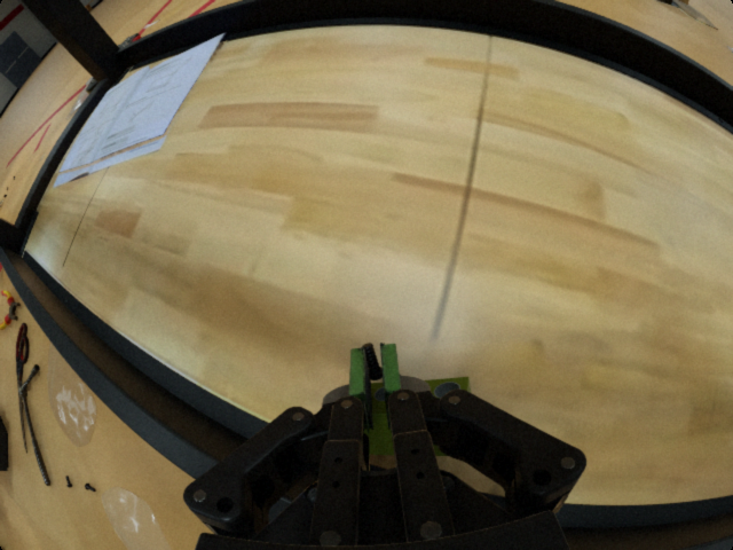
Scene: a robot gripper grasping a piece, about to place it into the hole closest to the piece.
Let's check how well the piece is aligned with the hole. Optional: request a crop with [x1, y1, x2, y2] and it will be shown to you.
[310, 300, 430, 420]
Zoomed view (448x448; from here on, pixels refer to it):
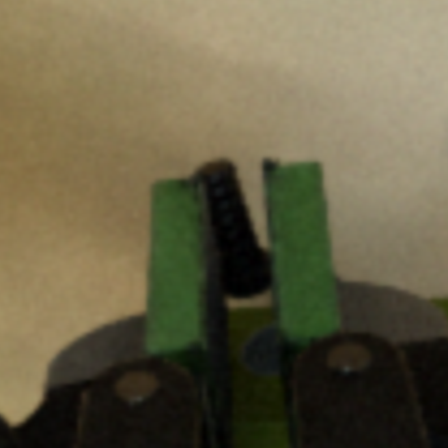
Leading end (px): (252, 288)
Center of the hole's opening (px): (286, 346)
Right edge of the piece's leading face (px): (284, 278)
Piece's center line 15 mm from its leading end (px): (222, 195)
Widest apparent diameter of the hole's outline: 89 px
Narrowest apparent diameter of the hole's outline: 49 px
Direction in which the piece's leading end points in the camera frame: [0.28, 0.95, 0.14]
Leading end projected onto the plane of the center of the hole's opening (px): (271, 348)
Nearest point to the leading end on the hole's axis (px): (267, 286)
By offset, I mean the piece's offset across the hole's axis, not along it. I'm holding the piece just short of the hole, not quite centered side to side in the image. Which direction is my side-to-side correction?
Rightward.
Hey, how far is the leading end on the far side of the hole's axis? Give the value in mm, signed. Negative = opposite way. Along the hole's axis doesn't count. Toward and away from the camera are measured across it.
0
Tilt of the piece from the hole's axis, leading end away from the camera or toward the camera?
Toward
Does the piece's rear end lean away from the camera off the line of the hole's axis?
Yes
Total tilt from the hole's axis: 5°
